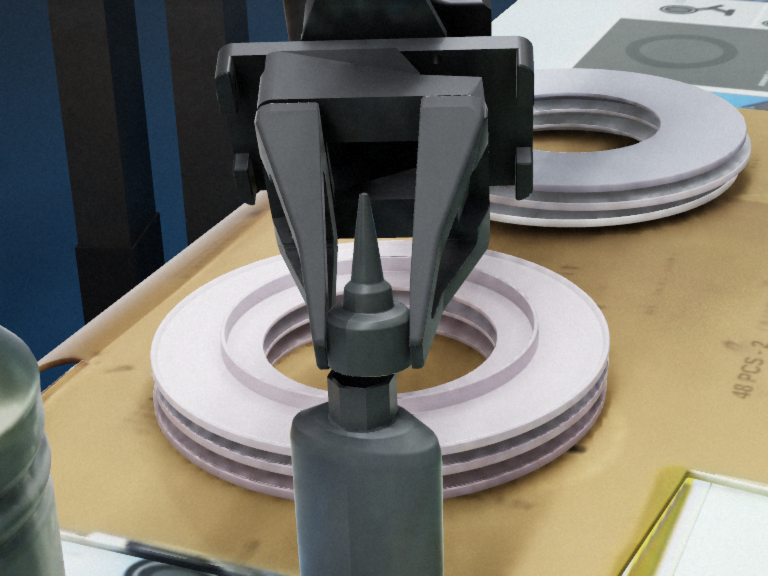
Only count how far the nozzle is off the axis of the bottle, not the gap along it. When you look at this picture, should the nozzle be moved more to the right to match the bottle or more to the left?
left
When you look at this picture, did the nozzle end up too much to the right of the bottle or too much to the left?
right
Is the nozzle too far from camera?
No
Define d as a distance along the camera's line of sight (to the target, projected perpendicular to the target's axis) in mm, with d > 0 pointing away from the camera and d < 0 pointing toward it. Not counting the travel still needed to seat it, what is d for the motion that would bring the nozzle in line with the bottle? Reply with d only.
2.1
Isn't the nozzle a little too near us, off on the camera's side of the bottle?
Yes
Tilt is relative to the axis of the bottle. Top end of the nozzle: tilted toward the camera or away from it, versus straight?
Away
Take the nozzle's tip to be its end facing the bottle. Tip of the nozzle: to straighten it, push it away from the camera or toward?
Away
